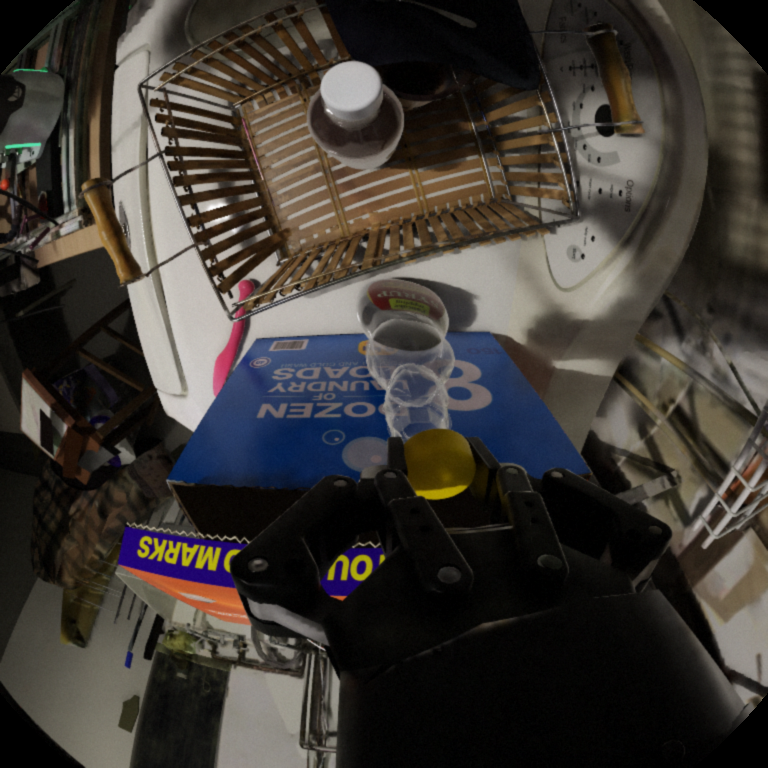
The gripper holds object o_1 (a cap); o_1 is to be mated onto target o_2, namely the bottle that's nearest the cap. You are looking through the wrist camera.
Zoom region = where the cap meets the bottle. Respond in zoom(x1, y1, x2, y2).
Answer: zoom(360, 400, 500, 540)
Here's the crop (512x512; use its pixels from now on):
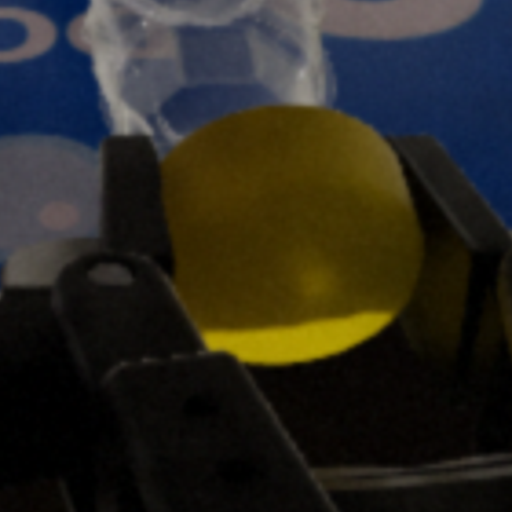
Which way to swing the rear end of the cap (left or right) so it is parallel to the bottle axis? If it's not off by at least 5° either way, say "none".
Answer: none
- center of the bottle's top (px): (219, 156)
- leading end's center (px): (274, 201)
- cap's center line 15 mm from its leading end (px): (291, 283)
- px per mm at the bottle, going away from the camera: 5.3
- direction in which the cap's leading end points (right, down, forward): [-0.03, -0.53, 0.85]
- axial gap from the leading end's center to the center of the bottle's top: 1.10 cm
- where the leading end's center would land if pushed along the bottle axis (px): (264, 148)
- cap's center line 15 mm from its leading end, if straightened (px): (290, 282)
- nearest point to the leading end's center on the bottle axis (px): (227, 209)
